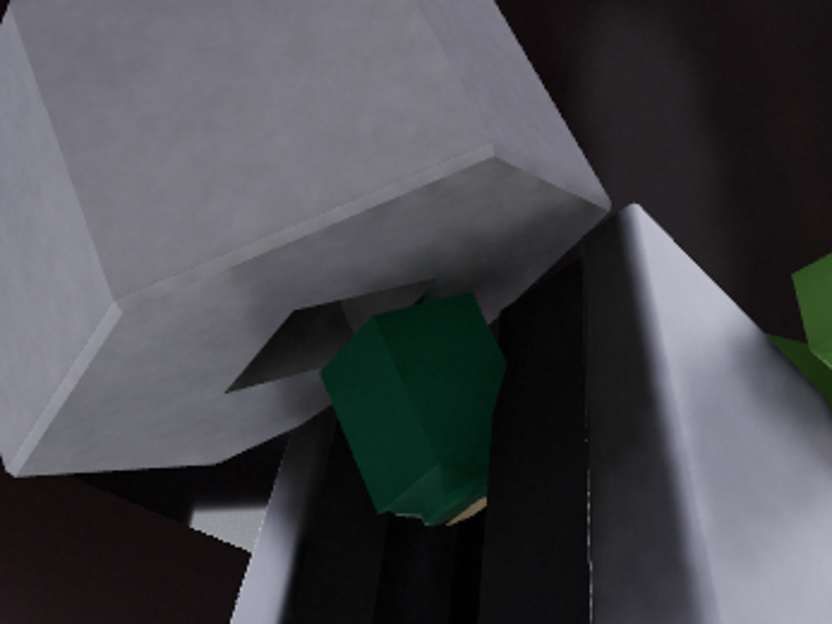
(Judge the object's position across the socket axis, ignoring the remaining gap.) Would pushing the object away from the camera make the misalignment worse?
Yes
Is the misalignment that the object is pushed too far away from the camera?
Yes
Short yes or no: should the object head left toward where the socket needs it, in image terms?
Yes
